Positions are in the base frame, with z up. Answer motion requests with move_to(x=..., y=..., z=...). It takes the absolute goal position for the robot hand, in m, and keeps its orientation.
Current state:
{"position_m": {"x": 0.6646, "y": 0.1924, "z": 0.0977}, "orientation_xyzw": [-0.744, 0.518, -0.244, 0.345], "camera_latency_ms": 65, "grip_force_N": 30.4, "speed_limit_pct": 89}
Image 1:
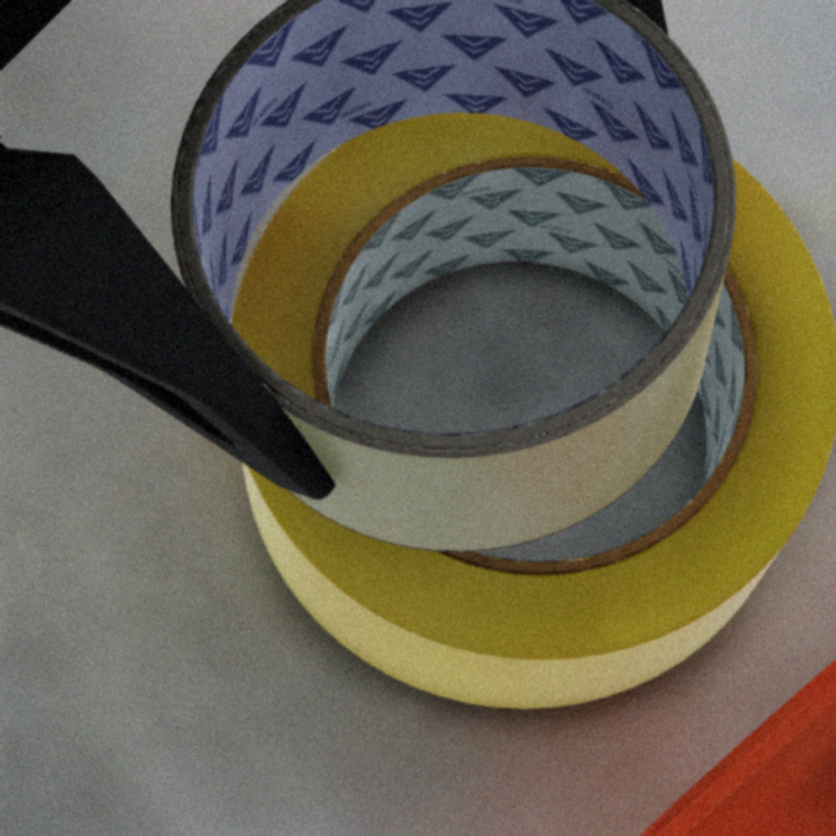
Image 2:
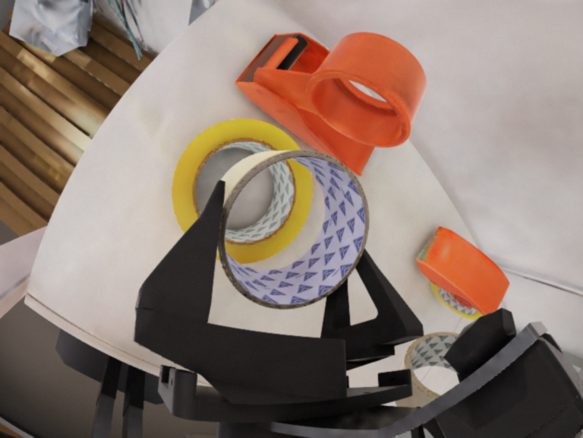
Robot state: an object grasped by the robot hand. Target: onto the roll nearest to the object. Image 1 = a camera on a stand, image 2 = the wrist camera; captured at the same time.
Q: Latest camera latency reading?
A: 65 ms
